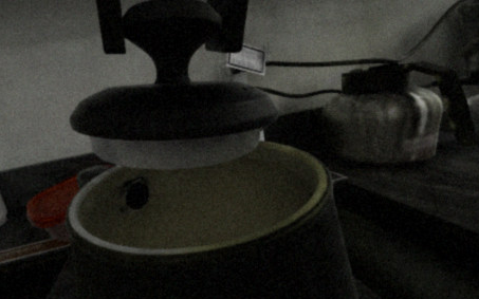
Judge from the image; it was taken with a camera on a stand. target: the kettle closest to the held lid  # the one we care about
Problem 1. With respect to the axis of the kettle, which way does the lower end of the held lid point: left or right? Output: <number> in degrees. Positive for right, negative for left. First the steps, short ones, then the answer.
Lower end at (175, 136)
30 mm back along its center line: (171, 64)
If it were straight, that would be at (162, 65)
The difference has a component of 9.7 px right
At about 2.47 px/mm, that's 9.7 / 2.47 = 3.9 mm
Its rear end leans asin(3.9 / 30) = 7° that way, so its lower end points left
So: -7

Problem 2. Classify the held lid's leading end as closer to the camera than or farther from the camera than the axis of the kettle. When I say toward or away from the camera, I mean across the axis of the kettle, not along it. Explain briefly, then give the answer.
Lower end at (175, 136), kettle at (189, 169)
Gap along the axis ≈ 9.1 mm
Pushed straight in, it lands at (179, 155)
Its miss has a component of 14.6 px farther from the camera
Scale that way ≈ 0.76 px/mm
Offset = 14.6 / 0.76 = 19.2 mm
So: farther

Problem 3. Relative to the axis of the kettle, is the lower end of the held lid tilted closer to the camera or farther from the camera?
farther
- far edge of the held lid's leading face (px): (174, 121)
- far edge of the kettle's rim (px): (183, 145)
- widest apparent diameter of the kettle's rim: 245 px
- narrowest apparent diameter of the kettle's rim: 98 px
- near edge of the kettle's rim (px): (207, 244)
